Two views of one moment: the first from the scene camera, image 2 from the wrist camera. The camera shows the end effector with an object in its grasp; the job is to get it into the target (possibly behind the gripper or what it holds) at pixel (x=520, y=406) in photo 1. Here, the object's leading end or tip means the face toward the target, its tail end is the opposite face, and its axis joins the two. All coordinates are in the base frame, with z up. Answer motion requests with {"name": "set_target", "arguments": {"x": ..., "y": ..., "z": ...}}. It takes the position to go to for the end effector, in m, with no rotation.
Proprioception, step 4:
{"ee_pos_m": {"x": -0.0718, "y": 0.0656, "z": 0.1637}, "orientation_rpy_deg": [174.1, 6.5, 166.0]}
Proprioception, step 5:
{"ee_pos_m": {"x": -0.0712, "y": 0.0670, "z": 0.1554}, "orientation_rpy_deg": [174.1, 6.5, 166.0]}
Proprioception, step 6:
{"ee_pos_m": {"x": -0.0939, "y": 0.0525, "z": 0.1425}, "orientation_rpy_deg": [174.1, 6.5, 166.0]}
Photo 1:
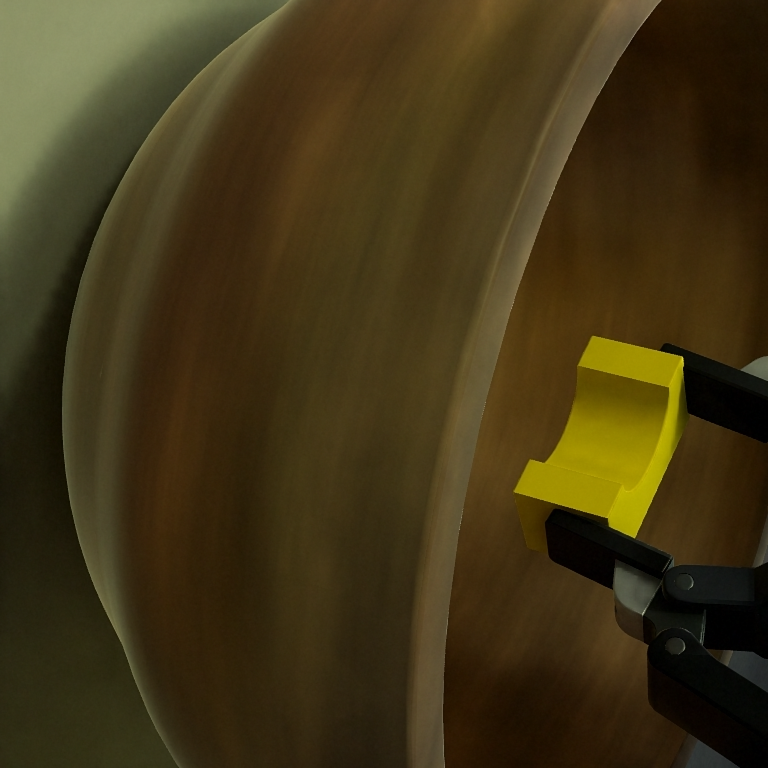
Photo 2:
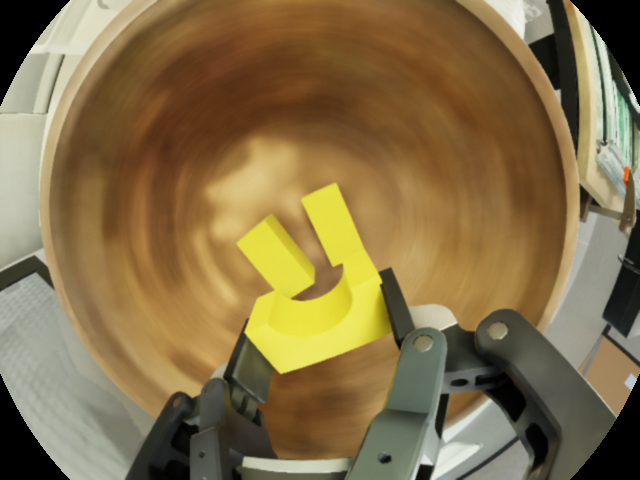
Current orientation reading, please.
[174.1, 6.5, 166.0]

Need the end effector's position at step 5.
{"x": -0.0712, "y": 0.0670, "z": 0.1554}

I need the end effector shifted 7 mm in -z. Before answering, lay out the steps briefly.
Now at {"x": -0.0939, "y": 0.0525, "z": 0.1425}
Move by {"x": 0.0000, "y": 0.0000, "z": -0.0070}
x: -0.0939 + 0.0000 = -0.0939
y: 0.0525 + 0.0000 = 0.0525
z: 0.1425 - 0.0070 = 0.1355
Final answer: {"name": "set_target", "arguments": {"x": -0.0939, "y": 0.0525, "z": 0.1355}}

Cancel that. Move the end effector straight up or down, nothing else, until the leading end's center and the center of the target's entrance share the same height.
{"name": "set_target", "arguments": {"x": -0.0939, "y": 0.0525, "z": 0.1353}}
